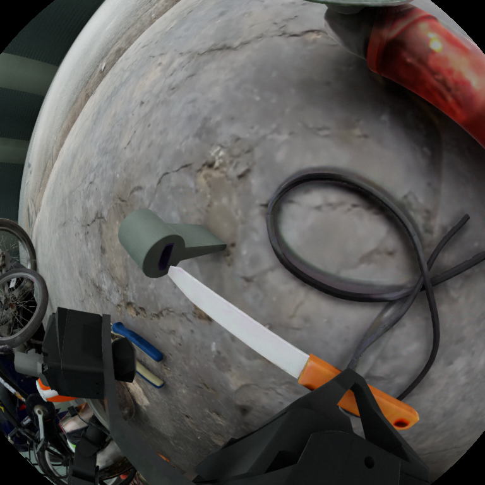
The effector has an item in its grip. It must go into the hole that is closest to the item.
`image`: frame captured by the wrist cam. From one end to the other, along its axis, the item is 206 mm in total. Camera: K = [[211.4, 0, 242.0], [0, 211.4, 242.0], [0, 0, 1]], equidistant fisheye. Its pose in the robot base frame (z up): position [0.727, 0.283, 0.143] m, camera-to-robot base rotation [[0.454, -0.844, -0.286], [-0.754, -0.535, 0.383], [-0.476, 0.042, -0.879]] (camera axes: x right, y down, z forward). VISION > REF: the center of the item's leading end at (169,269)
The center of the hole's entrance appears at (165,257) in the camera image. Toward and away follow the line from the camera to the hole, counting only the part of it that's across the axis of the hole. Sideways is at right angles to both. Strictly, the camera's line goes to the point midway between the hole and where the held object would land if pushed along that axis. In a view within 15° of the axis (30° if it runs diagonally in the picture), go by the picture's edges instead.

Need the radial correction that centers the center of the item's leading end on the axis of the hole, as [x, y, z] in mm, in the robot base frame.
[3.5, 0.0, -1.8]
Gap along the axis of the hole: 8.7 mm
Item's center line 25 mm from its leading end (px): (197,293)

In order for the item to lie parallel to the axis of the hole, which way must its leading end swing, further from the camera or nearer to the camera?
Further

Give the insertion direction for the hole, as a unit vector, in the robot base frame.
[0.00, 1.00, 0.00]

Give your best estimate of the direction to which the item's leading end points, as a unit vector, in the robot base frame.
[-0.01, 0.99, 0.11]

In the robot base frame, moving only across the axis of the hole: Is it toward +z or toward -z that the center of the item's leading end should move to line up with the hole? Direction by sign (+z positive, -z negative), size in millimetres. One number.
-1.8

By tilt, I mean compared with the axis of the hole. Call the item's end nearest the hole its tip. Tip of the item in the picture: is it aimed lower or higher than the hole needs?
lower

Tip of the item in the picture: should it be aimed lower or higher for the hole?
higher
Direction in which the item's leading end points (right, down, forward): [-0.81, -0.52, 0.29]
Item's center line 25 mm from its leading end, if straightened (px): (194,294)
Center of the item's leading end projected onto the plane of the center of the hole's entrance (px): (161,261)
